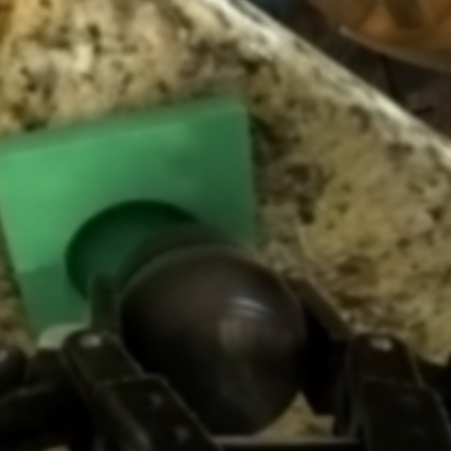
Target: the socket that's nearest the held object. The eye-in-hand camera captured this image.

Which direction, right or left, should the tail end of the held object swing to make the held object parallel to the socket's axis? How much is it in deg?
Left, 0.9 deg

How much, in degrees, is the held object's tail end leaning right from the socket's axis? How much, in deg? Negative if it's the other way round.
0.9

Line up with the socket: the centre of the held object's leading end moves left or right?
Left

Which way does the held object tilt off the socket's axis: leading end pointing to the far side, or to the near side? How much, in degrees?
Far side, 0.7 deg

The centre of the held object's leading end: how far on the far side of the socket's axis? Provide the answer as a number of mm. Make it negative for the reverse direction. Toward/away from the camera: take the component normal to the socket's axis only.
-1

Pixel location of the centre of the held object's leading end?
(190, 295)

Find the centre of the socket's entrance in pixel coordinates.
(141, 275)

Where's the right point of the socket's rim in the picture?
(221, 259)

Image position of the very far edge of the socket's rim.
(156, 339)

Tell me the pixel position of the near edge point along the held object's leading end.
(177, 224)

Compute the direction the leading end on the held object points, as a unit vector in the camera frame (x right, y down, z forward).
[-0.03, -0.48, 0.88]

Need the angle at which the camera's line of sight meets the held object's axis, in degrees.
31.1 deg

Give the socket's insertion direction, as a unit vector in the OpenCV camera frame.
[-0.02, -0.49, 0.87]

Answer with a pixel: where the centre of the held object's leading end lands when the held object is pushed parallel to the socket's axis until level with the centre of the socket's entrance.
(181, 263)

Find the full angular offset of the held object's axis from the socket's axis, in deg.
1.1 deg
